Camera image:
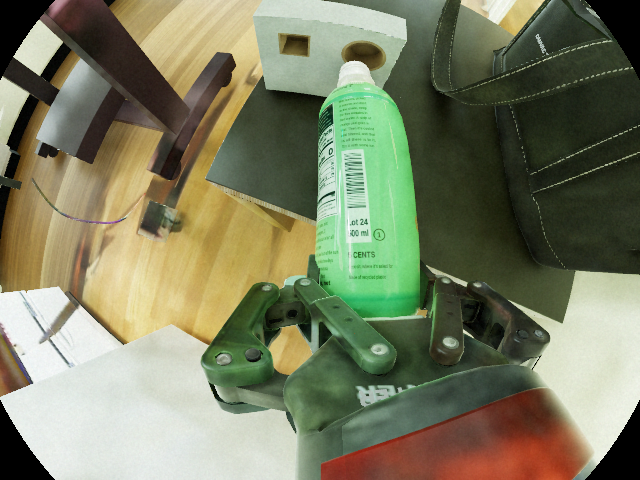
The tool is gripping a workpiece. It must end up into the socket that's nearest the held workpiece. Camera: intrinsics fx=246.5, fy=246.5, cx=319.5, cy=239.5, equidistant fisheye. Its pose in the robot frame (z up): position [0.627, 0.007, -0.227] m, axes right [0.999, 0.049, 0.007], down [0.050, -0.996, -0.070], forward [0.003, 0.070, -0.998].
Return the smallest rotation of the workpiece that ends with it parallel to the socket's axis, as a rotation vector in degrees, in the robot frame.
[6, -1, -9]
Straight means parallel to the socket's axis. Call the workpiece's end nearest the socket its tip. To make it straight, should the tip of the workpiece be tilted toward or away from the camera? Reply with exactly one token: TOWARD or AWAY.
TOWARD
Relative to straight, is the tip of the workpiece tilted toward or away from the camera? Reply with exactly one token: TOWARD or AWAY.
AWAY
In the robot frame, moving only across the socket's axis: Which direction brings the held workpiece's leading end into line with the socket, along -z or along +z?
+z
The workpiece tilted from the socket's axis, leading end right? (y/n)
No
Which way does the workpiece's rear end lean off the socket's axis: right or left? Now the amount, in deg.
Right, 9.1°
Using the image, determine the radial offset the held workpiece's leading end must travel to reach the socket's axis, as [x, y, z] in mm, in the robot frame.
[6.3, -0.7, 9.9]
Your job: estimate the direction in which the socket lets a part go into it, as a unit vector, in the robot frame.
[0.11, 0.99, 0.00]
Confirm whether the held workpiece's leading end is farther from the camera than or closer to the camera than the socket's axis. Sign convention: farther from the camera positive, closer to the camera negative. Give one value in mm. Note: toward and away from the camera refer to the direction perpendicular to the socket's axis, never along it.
9.6
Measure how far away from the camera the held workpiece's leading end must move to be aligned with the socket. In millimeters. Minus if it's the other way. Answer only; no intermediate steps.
-9.6
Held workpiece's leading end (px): (354, 70)
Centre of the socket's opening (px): (363, 56)
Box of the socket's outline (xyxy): [344, 42, 383, 69]
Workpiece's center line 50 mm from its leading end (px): (358, 109)
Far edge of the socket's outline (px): (361, 69)
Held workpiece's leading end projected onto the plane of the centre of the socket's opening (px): (355, 62)
